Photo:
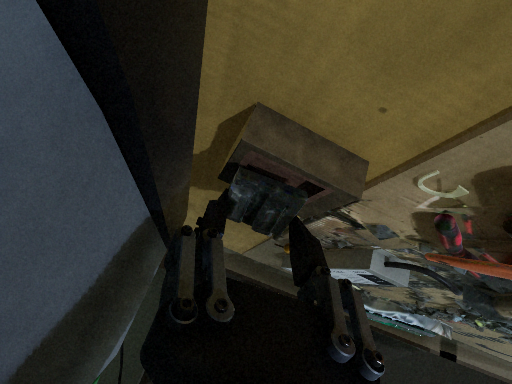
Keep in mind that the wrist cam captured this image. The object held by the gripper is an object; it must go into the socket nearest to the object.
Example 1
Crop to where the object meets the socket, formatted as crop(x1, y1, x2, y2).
crop(180, 80, 390, 290)
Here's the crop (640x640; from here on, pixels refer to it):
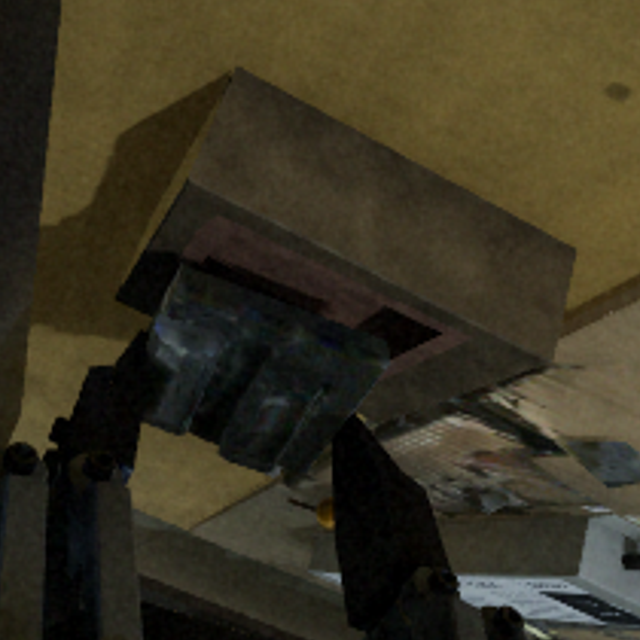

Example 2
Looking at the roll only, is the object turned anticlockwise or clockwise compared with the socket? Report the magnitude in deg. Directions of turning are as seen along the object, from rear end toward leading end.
anticlockwise, 1°
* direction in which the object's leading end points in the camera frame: [0.05, -0.63, 0.78]
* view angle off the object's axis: 40°

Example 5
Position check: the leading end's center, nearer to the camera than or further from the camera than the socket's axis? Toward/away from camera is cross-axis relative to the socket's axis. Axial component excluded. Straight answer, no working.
further

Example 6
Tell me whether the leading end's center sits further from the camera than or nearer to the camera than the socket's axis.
further
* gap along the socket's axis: 14 mm

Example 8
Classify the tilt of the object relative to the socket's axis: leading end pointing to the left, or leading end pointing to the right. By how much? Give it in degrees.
left, 11°

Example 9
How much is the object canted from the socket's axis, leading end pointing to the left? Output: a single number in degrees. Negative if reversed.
+11
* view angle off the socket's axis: 65°
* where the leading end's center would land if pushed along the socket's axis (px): (265, 312)

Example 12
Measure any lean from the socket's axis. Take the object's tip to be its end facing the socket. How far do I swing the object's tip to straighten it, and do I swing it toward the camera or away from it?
30°, toward the camera

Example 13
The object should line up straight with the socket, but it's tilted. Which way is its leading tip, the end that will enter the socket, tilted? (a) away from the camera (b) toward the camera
a
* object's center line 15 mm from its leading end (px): (245, 401)

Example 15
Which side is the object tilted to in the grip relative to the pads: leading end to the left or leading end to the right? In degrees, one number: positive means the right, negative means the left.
0
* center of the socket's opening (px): (301, 312)
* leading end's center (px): (247, 360)

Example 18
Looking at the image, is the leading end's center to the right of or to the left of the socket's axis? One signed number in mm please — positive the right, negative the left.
-8
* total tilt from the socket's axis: 32°
